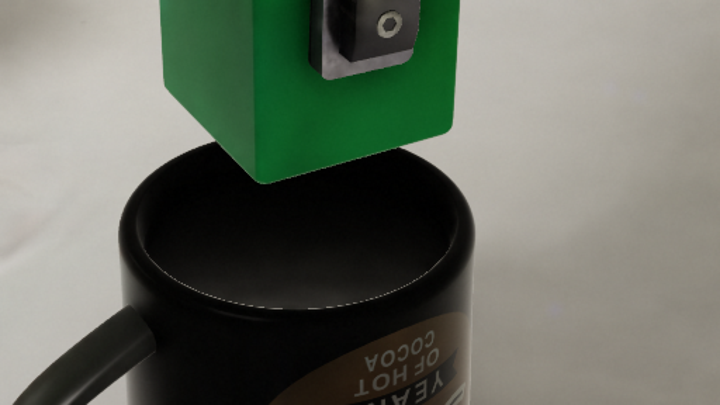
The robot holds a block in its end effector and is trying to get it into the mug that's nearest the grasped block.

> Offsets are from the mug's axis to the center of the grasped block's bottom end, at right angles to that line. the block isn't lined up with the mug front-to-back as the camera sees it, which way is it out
forward, toward the camera
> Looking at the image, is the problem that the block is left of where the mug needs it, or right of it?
It's right of it.
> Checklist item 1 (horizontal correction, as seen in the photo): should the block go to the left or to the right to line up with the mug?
Left
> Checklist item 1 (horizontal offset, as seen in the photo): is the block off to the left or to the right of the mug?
Right
